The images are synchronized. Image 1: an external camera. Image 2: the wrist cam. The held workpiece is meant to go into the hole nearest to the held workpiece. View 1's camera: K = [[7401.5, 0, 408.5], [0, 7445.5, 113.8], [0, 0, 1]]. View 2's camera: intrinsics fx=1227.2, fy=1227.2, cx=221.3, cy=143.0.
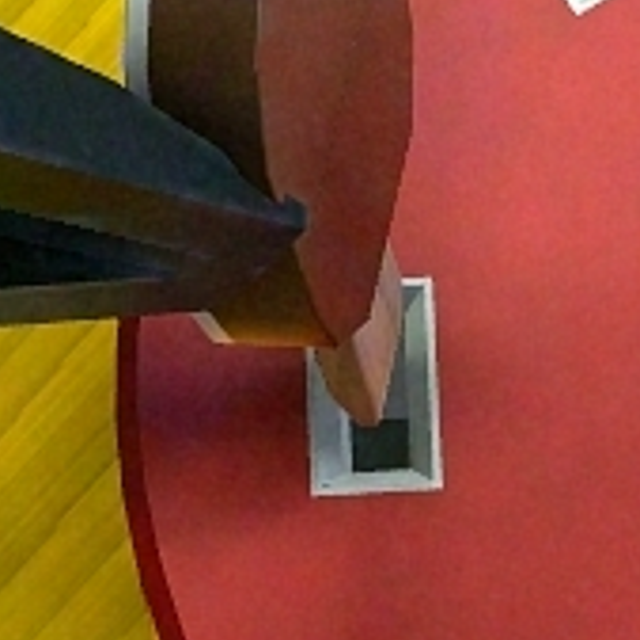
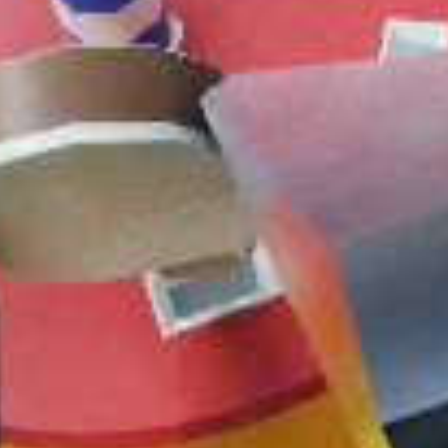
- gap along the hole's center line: 3 mm
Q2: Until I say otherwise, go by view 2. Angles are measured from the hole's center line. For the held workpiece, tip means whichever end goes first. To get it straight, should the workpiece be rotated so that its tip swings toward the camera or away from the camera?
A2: Toward the camera
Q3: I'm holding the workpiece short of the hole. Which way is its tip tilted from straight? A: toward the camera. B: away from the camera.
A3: B
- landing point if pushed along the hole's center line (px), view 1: (381, 393)
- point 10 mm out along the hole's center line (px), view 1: (364, 322)
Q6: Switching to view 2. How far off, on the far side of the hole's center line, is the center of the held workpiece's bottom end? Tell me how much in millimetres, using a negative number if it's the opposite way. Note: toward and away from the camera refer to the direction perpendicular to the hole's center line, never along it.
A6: 1
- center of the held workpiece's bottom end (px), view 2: (213, 267)
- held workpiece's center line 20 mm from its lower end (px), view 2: (151, 216)
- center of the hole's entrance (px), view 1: (372, 385)
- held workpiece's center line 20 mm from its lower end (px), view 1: (313, 184)
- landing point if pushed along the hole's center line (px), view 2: (216, 277)
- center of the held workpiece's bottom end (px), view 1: (379, 377)
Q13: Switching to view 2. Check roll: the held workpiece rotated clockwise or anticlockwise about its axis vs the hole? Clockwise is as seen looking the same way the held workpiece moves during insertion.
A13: clockwise
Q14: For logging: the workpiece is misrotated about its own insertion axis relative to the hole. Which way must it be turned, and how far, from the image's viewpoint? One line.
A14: counterclockwise 12 degrees
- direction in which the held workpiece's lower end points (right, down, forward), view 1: [0.19, 0.59, 0.78]
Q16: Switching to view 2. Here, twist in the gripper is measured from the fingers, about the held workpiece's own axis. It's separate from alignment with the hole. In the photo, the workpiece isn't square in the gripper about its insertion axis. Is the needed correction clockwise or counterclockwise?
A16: Counterclockwise
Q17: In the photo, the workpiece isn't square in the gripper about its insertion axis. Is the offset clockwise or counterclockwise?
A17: Clockwise
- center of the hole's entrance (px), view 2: (213, 283)
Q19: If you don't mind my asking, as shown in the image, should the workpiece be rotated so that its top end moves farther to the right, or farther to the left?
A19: Its top end should move 12° farther to the right.
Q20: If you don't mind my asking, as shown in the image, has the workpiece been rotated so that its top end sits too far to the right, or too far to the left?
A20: Its top end sits 12° too far to the left.
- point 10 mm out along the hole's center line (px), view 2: (200, 241)
